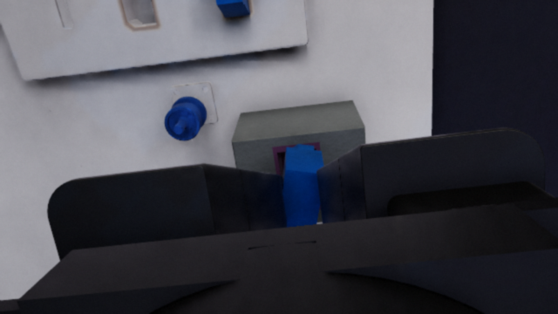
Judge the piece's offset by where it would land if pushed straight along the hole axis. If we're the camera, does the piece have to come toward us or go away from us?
away from us

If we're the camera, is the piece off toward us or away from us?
toward us

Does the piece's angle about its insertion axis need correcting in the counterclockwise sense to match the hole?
Yes.

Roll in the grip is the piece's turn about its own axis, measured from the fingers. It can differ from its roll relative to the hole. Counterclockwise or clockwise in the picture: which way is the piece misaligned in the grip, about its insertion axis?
clockwise
